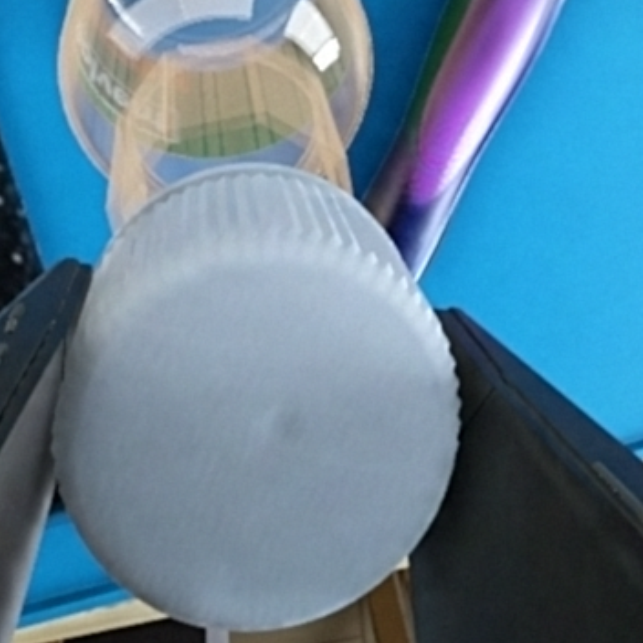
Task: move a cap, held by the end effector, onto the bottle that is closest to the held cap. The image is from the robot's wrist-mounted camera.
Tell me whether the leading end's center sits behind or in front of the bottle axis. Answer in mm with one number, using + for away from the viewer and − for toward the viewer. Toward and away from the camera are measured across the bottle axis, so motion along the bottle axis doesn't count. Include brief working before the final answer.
Leading end at [248, 321], bottle at [236, 225]
Gap along the axis ≈ 7.8 mm
Pushed straight on, it lands at [243, 274]
Its miss has a component of 49.5 px away from the viewer
Scale that way ≈ 8.09 px/mm
Offset = 49.5 / 8.09 = 6.1 mm
Answer: 6.1
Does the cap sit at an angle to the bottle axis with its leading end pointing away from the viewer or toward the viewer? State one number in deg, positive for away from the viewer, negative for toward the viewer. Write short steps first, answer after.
If it were straight, the cap would be seen about 38° from end-on
It's seen about 21° from end-on
Its rear end leans 38 - 21 = 17° toward the viewer, so its leading end points away from the viewer
Answer: 17
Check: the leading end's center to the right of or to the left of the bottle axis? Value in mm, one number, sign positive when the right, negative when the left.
0.1
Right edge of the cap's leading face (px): [406, 297]
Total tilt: 17 degrees
